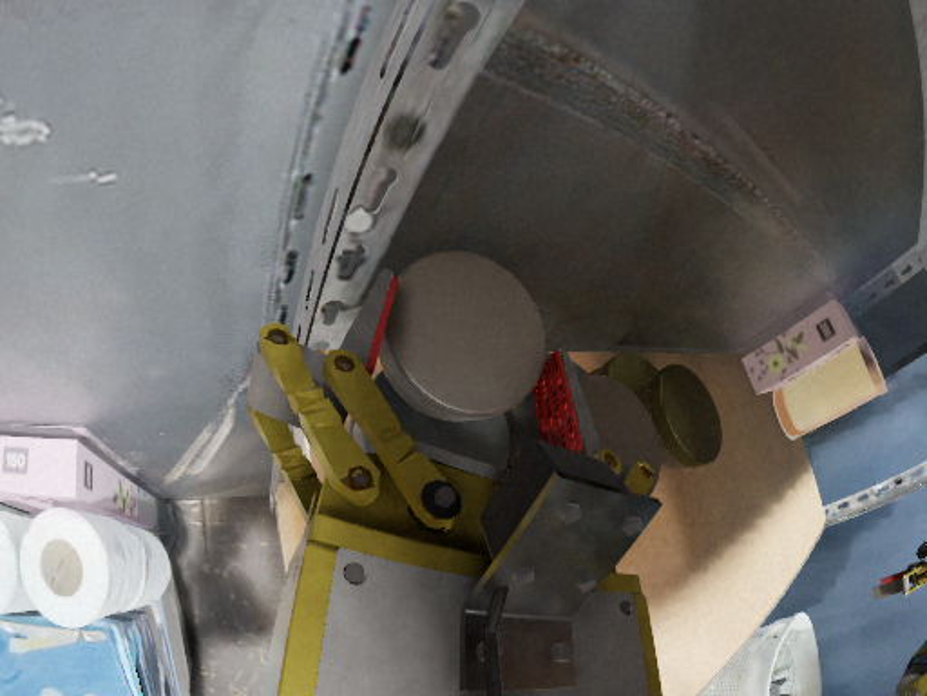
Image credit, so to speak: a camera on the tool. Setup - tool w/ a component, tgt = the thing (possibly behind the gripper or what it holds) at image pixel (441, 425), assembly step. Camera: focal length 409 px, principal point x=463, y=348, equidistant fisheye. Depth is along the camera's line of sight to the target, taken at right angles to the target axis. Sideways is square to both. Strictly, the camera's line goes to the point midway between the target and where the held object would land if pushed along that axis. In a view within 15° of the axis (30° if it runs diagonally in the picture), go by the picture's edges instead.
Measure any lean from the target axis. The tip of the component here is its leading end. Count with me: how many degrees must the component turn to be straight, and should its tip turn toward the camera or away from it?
10 degrees, toward the camera.
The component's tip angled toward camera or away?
away
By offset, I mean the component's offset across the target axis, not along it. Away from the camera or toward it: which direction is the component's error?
Away from the camera.
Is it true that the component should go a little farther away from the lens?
No
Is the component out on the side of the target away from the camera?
Yes
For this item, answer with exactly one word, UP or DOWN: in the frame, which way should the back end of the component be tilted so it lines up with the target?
UP
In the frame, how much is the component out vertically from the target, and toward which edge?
24.6 mm, toward the top edge
